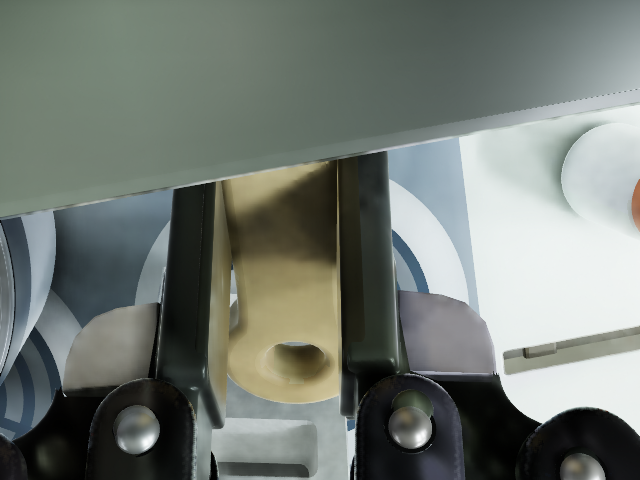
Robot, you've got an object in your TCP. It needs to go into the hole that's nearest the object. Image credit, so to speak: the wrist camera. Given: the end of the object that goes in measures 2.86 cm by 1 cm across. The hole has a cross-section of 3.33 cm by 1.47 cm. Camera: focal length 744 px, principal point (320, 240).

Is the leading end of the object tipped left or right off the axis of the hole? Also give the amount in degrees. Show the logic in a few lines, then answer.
Leading end at (299, 387)
50 mm back along its center line: (284, 204)
If it were straight, that would be at (325, 205)
The difference has a component of 39.9 px left
At about 6.22 px/mm, that's 39.9 / 6.22 = 6.4 mm
Its rear end leans asin(6.4 / 50) = 7° that way, so its leading end points right
Answer: Right, 7 degrees
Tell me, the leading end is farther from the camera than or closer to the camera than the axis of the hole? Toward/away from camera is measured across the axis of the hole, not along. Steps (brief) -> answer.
Leading end at (299, 387), hole at (244, 446)
Gap along the axis ≈ 23.3 mm
Pushed straight in, it lands at (290, 446)
Its miss has a component of 3.5 px farther from the camera
Scale that way ≈ 3.91 px/mm
Offset = 3.5 / 3.91 = 0.9 mm
Answer: Farther
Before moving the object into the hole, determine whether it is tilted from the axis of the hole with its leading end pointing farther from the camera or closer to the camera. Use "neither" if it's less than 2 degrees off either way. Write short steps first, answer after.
If it were straight, the object would be seen about 36° from end-on
It's seen about 35° from end-on
Its rear end leans 36 - 35 = 1° closer to the camera, so its leading end points farther from the camera
Answer: neither
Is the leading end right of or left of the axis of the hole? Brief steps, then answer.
Leading end at (299, 387), hole at (244, 446)
Gap along the axis ≈ 23.3 mm
Pushed straight in, it lands at (290, 446)
Its miss has a component of 45.8 px right
Scale that way ≈ 4.39 px/mm
Offset = 45.8 / 4.39 = 10.4 mm
Answer: Right
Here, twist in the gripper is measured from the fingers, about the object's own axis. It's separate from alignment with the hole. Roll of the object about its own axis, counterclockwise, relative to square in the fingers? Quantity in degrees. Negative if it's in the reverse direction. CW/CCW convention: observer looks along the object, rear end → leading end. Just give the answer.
-1
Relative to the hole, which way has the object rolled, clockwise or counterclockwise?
Clockwise
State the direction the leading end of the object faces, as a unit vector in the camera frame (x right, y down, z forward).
[0.03, 0.72, 0.69]
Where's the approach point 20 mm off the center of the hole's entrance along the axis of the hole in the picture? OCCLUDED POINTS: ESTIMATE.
(247, 395)
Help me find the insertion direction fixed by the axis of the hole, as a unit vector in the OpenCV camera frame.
[-0.10, 0.72, 0.68]
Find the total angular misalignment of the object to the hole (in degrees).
7 degrees
